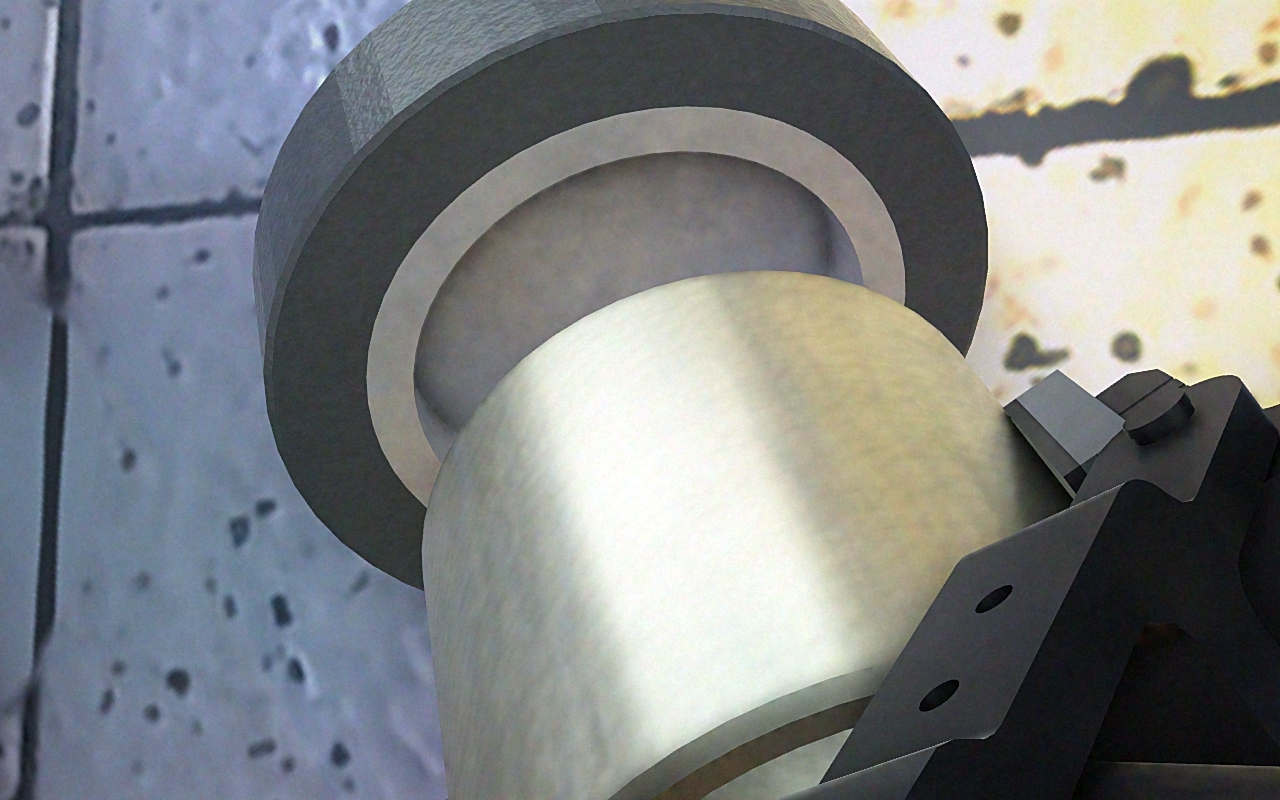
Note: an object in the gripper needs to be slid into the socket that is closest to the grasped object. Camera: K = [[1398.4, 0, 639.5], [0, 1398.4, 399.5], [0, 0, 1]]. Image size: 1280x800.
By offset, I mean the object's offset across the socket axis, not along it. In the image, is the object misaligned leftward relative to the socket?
Yes
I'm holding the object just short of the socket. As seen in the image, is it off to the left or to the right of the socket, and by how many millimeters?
To the left, 1 mm
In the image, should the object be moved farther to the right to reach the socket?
Yes
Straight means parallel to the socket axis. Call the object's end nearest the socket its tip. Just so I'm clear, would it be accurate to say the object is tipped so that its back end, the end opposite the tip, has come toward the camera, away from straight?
Yes
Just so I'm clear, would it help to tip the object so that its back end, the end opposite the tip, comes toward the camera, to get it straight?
No
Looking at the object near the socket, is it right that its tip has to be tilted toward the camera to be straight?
Yes
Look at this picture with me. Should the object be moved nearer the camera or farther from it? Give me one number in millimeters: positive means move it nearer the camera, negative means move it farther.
-13 mm
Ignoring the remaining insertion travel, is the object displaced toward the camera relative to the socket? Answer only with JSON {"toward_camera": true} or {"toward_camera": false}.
{"toward_camera": true}
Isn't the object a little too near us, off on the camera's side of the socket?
Yes
